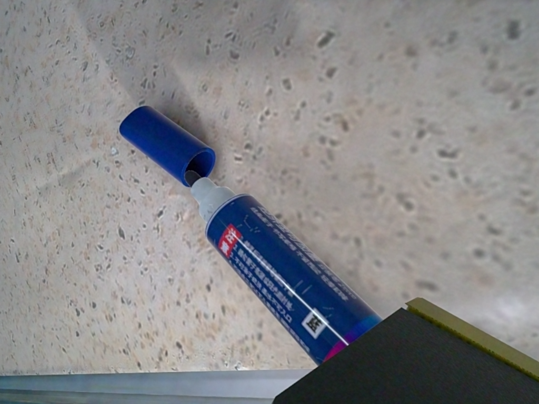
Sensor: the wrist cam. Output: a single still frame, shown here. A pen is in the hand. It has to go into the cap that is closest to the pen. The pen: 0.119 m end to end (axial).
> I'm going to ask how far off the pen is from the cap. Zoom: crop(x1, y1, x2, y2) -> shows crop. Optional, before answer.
crop(60, 100, 250, 290)
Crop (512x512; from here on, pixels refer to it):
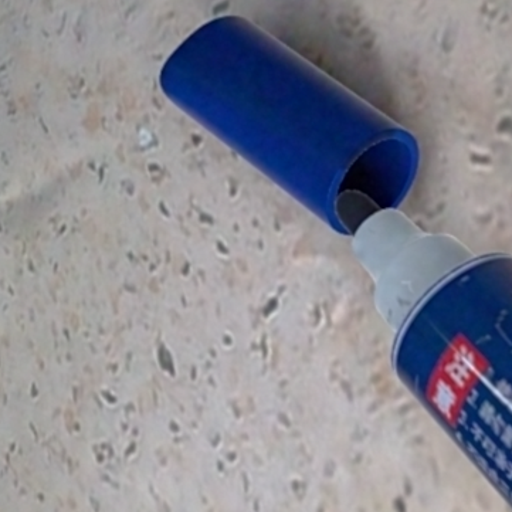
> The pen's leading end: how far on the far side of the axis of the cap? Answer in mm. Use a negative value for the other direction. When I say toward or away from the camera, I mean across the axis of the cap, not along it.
-9.4
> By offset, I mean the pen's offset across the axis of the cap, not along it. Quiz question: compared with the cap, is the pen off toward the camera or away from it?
Toward it
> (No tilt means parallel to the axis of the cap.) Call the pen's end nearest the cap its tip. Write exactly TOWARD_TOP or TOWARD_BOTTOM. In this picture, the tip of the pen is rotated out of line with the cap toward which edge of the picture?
TOWARD_TOP
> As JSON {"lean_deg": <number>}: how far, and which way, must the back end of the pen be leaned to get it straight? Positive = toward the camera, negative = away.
{"lean_deg": -5}
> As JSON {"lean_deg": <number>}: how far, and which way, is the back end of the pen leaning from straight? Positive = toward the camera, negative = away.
{"lean_deg": 5}
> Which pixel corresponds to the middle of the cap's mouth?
(374, 183)
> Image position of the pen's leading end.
(341, 196)
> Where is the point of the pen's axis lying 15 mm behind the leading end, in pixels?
(414, 272)
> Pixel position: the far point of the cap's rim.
(396, 200)
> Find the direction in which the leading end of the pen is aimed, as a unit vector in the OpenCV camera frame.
[-0.63, -0.60, 0.50]
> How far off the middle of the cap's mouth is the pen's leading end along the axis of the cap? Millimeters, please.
3.8 mm
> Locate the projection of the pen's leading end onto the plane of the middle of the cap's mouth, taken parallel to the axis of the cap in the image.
(320, 180)
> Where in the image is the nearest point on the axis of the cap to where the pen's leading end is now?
(395, 198)
